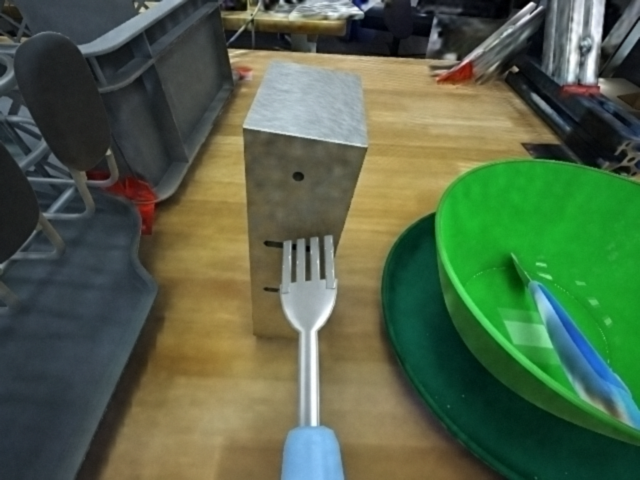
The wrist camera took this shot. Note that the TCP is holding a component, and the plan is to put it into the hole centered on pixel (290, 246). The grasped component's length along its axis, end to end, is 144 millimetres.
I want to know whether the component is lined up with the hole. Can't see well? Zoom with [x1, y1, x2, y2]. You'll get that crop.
[210, 120, 560, 470]
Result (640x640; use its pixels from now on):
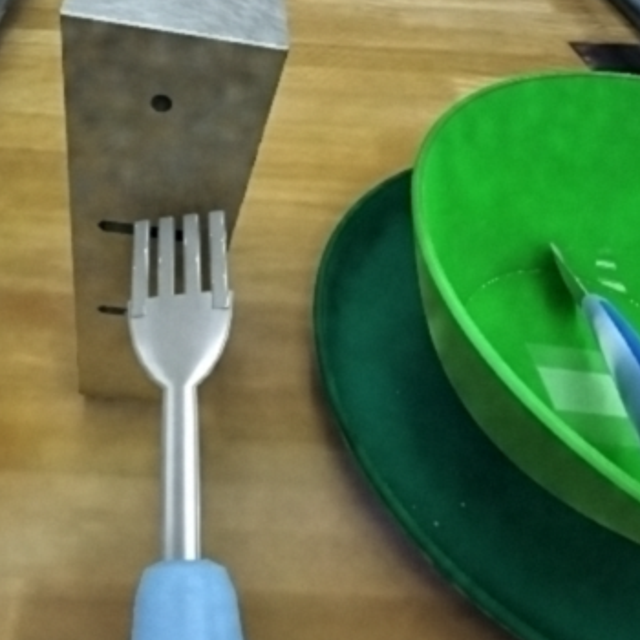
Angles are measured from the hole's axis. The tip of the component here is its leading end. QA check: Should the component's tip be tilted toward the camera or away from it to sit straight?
The tip should be tilted 9° away from the camera.
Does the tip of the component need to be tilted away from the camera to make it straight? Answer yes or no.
yes
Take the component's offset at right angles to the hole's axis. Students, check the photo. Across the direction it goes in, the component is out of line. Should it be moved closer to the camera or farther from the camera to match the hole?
Farther
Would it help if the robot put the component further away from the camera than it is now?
Yes
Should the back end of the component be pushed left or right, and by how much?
Left, 6°
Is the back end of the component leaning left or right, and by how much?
Right, 6°
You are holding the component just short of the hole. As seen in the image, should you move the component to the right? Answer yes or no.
No
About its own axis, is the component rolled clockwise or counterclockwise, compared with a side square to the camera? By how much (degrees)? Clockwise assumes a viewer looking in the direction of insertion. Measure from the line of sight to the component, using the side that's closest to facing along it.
counterclockwise, 13°
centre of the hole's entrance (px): (146, 231)
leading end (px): (178, 216)
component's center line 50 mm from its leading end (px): (181, 513)
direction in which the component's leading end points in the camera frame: [-0.03, -0.86, 0.52]
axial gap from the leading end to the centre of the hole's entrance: 3.9 mm
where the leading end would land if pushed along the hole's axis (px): (180, 201)
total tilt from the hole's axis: 11°
